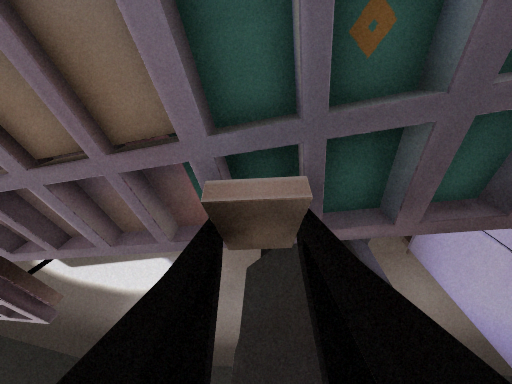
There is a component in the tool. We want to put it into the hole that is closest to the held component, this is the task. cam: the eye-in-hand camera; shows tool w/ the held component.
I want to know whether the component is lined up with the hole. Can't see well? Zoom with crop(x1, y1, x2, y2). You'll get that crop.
crop(160, 90, 350, 280)
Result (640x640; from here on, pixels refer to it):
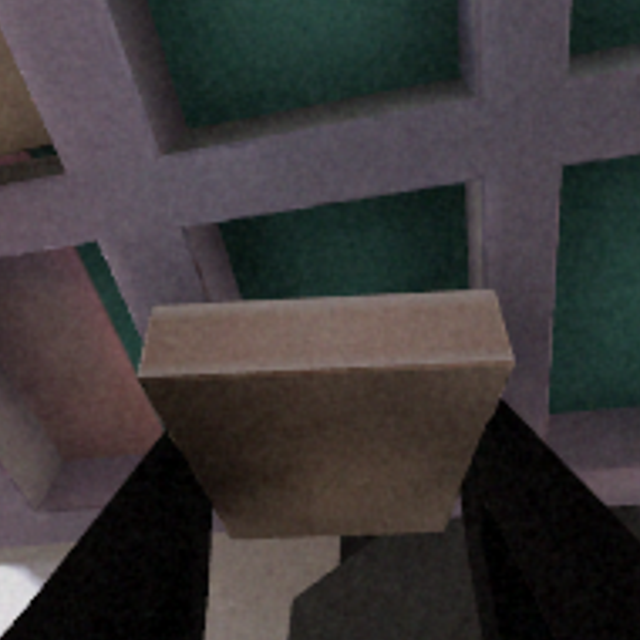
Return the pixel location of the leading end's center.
(330, 413)
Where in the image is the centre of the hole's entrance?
(358, 369)
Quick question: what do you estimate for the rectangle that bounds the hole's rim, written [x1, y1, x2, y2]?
[182, 178, 489, 492]
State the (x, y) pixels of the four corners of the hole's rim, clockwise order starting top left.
(182, 227), (482, 178), (489, 475), (277, 492)
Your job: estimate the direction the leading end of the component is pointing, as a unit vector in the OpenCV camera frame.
[-0.02, -0.80, 0.59]
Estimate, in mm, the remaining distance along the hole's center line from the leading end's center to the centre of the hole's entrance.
11 mm
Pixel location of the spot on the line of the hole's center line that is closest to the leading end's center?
(357, 414)
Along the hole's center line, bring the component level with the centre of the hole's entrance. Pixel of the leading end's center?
(333, 368)
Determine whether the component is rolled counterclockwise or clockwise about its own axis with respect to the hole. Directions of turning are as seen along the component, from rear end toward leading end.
Clockwise
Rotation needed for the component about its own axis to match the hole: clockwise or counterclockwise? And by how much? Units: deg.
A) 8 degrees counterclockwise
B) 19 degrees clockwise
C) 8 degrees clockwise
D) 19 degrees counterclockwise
A
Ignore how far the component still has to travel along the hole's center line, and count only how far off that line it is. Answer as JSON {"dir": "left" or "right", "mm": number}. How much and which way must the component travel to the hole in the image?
{"dir": "right", "mm": 4}
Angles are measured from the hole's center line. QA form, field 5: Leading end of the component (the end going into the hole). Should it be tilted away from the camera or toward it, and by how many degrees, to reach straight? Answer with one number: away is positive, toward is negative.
18°
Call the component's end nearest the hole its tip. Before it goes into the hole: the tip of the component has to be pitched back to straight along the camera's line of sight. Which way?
Away from the lens
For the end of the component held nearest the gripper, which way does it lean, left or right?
right
